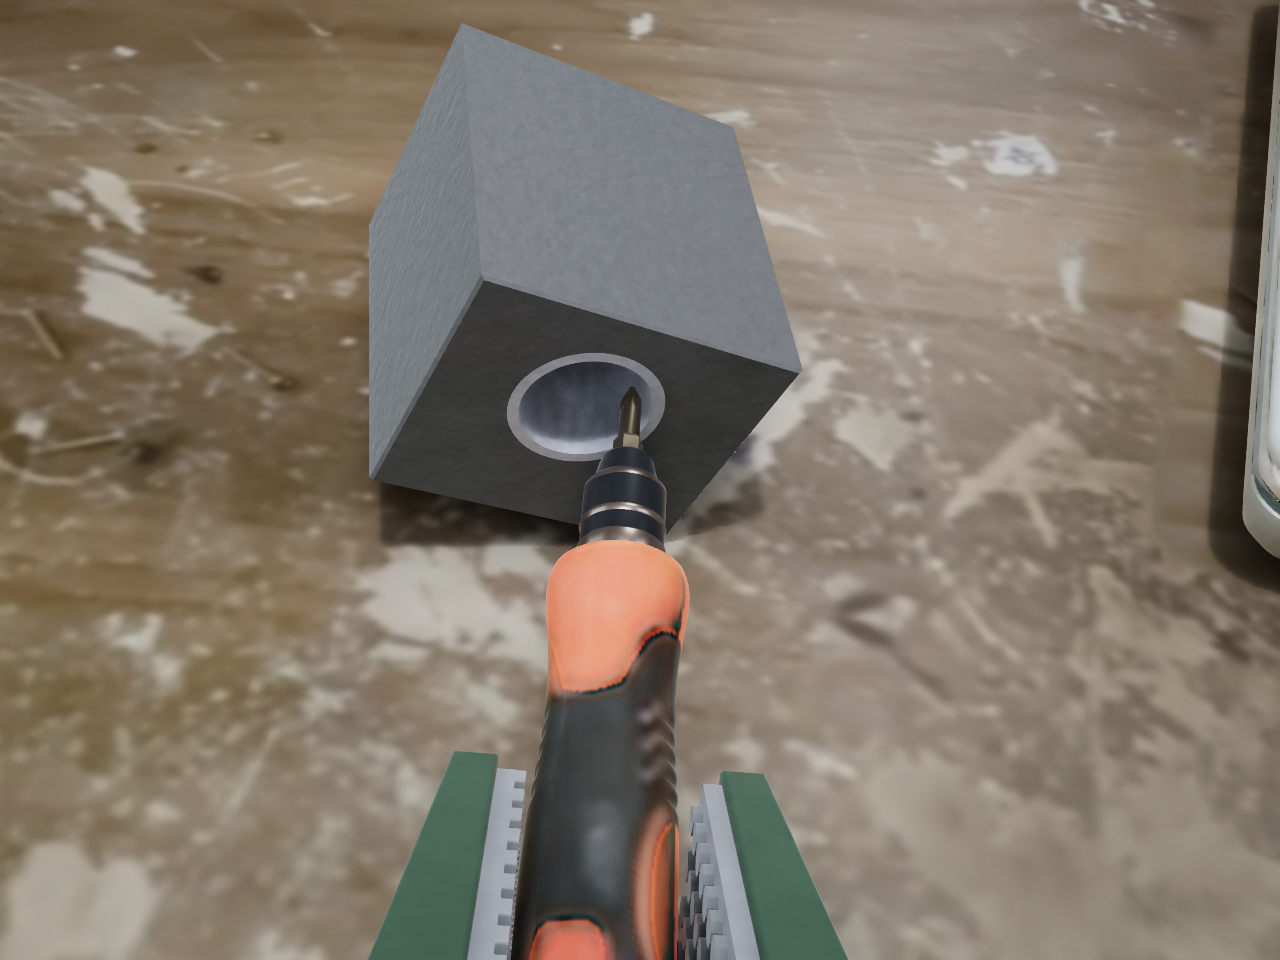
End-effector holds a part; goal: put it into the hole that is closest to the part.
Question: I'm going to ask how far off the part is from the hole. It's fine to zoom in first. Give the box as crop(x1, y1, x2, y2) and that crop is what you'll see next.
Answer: crop(360, 210, 920, 770)
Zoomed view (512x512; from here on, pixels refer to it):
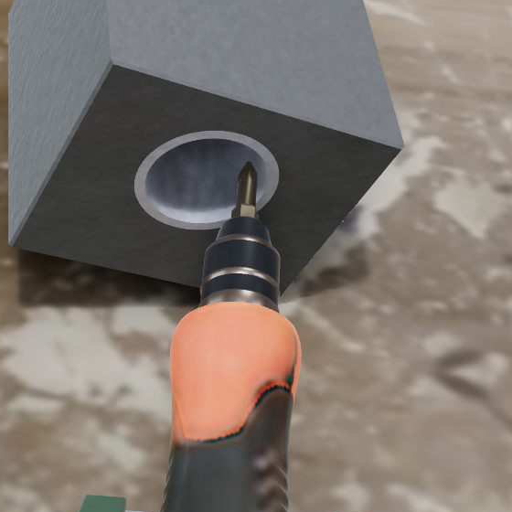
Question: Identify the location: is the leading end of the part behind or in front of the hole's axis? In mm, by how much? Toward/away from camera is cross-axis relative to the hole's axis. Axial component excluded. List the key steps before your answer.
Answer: Leading end at (248,162), hole at (207,182)
Gap along the axis ≈ 0.4 mm
Pushed straight in, it lands at (248,160)
Its miss has a component of 14.9 px toward the viewer
Scale that way ≈ 4.38 px/mm
Offset = 14.9 / 4.38 = 3.4 mm
Final answer: in front, 3.4 mm
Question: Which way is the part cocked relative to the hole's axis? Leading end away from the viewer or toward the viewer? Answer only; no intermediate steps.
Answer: toward
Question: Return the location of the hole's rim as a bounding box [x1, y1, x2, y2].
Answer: [145, 138, 268, 223]
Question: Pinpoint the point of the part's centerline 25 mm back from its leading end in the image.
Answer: (239,296)
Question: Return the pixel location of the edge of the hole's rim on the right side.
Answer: (268,172)
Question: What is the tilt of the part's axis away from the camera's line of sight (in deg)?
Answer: 49 degrees
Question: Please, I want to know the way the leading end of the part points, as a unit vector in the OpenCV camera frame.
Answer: [0.05, -0.80, 0.60]
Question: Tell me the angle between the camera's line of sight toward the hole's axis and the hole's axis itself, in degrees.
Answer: 48 degrees
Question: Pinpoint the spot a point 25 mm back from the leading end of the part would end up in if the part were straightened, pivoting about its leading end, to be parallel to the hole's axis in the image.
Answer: (270,291)
